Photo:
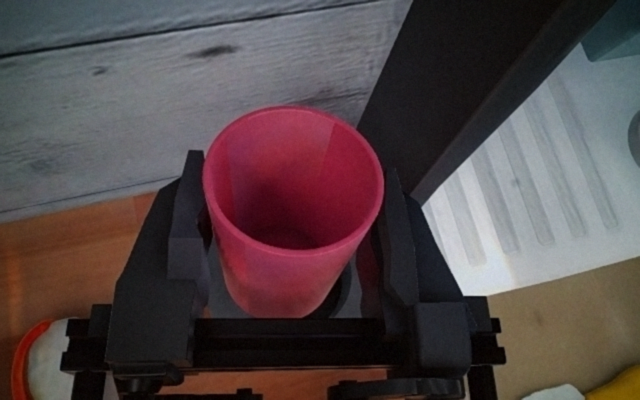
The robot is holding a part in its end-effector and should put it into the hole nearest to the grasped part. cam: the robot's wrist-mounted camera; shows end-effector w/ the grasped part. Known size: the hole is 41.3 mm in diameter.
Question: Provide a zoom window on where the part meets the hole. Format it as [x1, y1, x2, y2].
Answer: [130, 70, 460, 400]
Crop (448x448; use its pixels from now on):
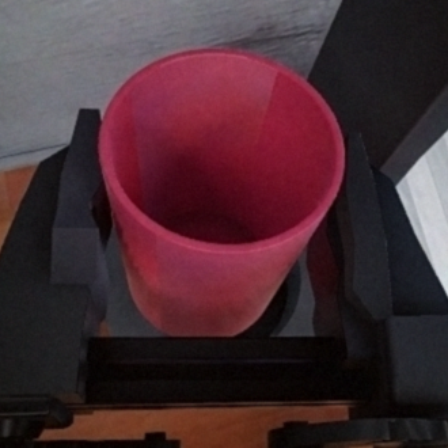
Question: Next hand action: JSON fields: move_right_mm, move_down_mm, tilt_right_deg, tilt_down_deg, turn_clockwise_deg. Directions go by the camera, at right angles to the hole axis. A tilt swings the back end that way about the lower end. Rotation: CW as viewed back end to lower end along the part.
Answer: {"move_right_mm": 7.0, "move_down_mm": -2.4, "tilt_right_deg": -2, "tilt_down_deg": 16, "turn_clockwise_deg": 0}
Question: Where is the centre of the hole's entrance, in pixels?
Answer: [225, 277]
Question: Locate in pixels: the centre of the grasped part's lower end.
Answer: [201, 273]
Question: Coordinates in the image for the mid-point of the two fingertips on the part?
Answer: [216, 146]
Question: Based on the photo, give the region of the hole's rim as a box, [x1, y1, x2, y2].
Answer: [147, 202, 300, 356]
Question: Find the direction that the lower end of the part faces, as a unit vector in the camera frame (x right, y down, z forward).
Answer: [-0.14, 0.52, 0.84]
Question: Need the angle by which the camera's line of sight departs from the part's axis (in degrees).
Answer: 24 degrees
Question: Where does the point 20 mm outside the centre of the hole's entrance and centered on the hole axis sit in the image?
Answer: [230, 266]
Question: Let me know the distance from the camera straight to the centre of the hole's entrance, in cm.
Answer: 19.1 cm
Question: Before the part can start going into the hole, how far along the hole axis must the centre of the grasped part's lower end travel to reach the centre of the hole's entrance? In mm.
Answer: Hard to tell when looking along the axis: roughly 20 to 40 mm. A side view would settle it.
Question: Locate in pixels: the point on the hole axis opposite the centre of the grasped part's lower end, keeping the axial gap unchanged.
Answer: [232, 263]
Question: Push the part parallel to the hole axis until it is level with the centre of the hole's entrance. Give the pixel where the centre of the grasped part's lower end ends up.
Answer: [198, 285]
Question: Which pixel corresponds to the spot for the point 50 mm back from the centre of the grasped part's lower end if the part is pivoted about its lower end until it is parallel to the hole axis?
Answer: [212, 232]
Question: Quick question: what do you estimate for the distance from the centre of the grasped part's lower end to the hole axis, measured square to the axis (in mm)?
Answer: 7 mm
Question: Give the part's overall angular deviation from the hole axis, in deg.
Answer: 16 degrees
